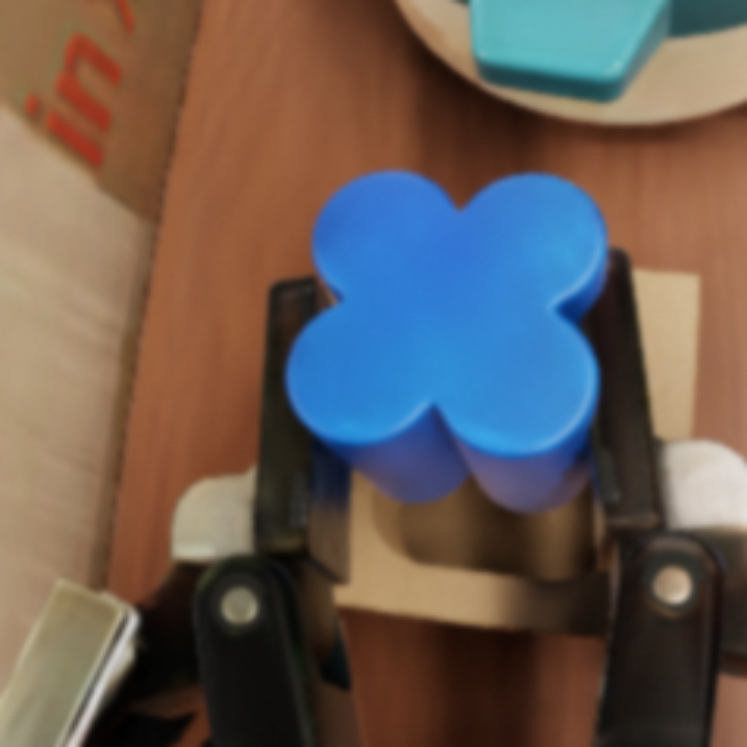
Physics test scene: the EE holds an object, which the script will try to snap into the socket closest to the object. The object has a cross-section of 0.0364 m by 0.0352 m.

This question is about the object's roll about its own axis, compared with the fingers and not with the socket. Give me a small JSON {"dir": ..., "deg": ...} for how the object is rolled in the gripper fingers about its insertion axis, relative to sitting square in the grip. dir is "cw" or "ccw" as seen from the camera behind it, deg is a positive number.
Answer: {"dir": "cw", "deg": 9}

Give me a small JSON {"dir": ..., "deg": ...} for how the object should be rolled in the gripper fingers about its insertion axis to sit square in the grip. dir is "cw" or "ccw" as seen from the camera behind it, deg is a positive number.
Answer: {"dir": "ccw", "deg": 9}

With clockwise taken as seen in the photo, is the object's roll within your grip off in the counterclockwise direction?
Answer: No

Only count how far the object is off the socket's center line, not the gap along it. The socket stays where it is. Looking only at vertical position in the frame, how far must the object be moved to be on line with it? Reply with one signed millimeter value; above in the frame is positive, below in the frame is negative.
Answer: -8 mm

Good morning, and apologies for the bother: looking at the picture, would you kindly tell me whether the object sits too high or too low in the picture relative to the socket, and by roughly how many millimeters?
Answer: Too high, by 8 mm

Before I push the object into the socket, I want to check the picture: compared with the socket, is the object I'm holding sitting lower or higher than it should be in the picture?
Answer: higher

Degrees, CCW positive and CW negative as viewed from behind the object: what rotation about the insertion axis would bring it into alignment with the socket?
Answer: -2°

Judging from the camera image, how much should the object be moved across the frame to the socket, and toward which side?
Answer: 2 mm toward the right

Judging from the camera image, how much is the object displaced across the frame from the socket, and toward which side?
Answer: 2 mm toward the left

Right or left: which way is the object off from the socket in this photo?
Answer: It's off to the left.
